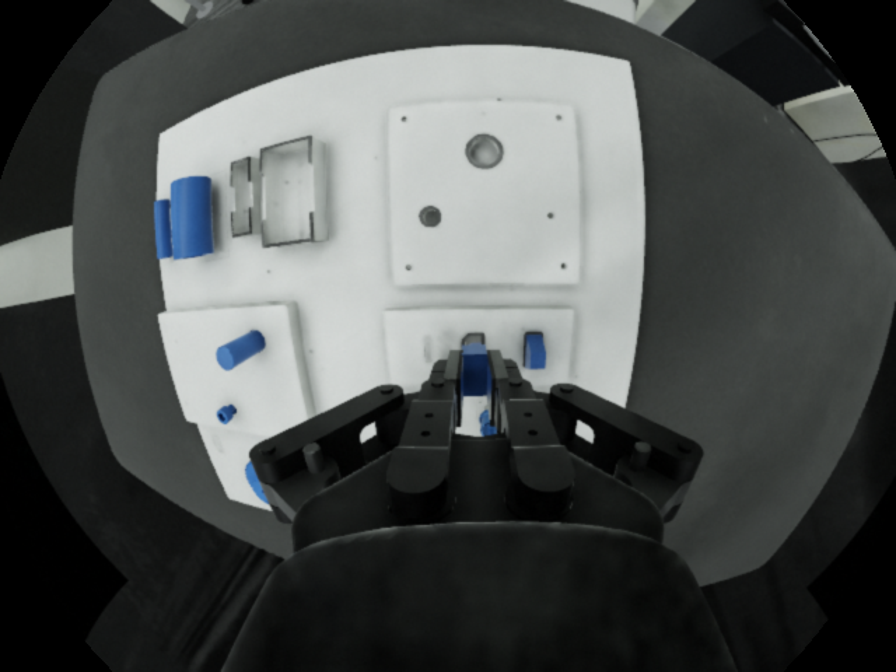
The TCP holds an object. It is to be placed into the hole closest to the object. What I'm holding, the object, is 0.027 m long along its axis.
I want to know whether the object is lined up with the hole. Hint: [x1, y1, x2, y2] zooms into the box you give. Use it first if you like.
[400, 280, 540, 420]
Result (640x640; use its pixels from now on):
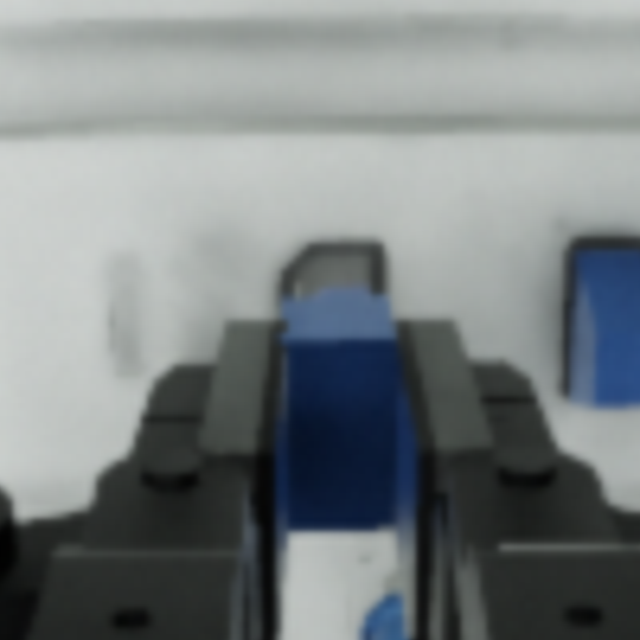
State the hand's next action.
Swing the object's tail end 3° away from the camera, pivoting on its leading end. Move the object 2.5 mm away from the camera. Then push it straight in.
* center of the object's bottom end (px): x=336, y=357
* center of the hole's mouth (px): x=333, y=323
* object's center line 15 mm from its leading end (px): x=338, y=398
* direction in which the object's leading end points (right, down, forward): [0.06, -0.23, 0.97]
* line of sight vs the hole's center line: 19°
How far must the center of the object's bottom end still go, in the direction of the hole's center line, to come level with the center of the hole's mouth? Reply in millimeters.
Can't tell exactly from this far: roughly 16 to 37 mm. A closer look would help.
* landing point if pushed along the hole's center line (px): x=336, y=305
